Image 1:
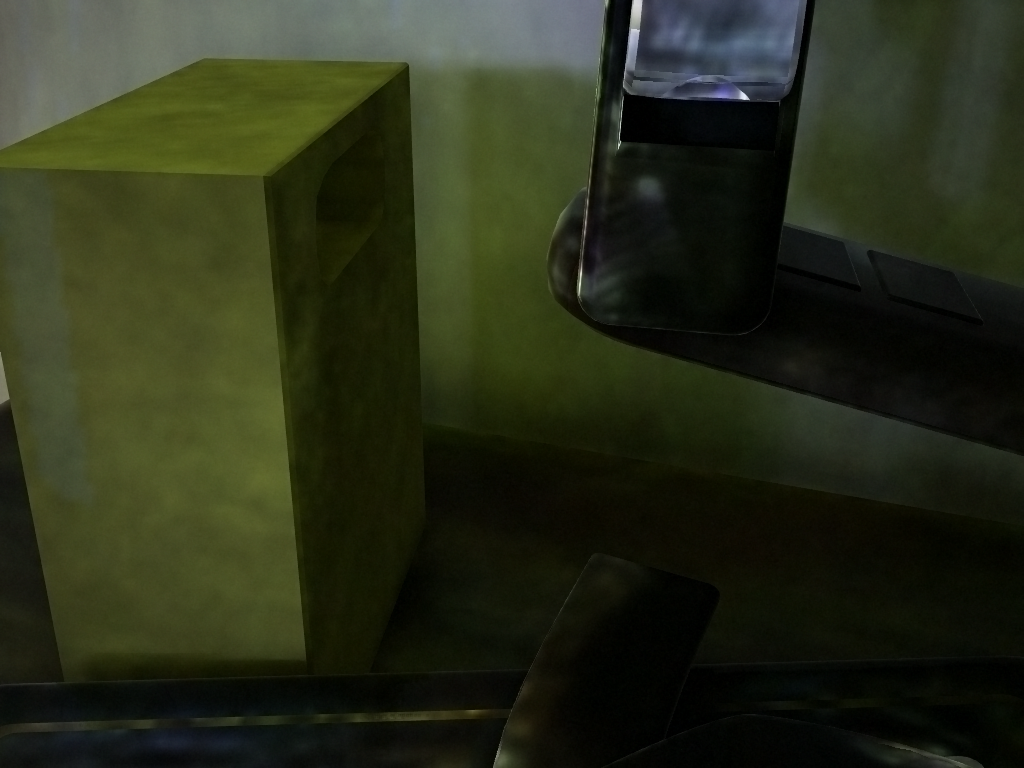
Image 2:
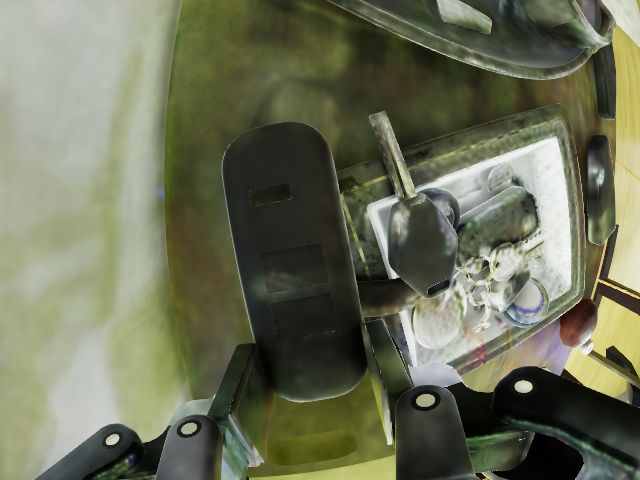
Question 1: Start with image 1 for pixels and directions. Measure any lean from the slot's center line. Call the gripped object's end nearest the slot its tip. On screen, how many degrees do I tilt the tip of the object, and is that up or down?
13.3°, down
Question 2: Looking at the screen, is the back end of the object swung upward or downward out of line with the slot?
downward
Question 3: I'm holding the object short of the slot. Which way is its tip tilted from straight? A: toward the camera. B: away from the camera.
A
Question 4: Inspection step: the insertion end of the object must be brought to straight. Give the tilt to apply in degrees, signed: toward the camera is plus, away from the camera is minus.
-3.7°
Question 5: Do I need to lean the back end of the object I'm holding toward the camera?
Yes.
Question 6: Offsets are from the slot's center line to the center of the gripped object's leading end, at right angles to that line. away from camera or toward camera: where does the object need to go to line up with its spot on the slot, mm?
away from camera, 9 mm
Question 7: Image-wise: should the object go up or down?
Up
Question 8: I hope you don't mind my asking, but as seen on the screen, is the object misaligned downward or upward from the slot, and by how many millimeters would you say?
Downward, 4 mm
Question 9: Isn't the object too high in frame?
No
